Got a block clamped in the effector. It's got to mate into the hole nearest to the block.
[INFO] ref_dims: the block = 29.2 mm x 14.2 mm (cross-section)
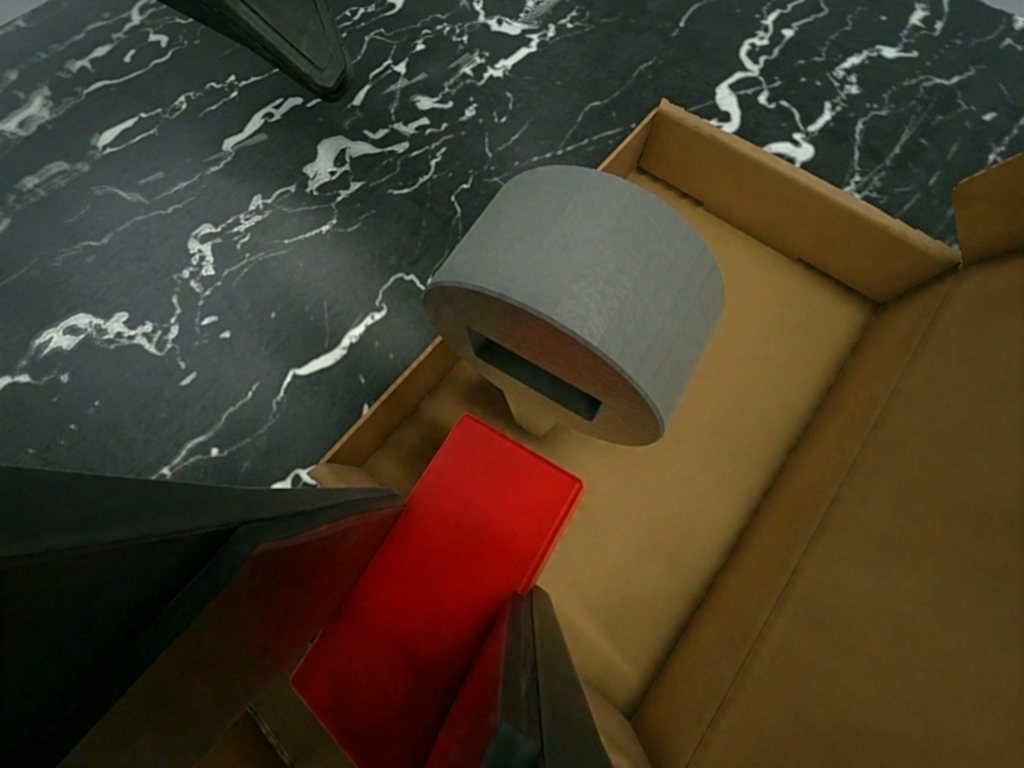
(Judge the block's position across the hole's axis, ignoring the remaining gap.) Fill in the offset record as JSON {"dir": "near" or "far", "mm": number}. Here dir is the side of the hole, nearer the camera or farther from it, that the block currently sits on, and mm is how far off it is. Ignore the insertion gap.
{"dir": "far", "mm": 2.5}

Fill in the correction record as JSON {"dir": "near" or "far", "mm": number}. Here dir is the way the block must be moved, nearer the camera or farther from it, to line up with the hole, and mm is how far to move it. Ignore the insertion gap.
{"dir": "near", "mm": 2.5}

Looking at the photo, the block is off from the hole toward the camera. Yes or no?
No

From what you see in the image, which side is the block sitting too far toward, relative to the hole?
The right

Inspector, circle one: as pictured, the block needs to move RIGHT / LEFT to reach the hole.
Left
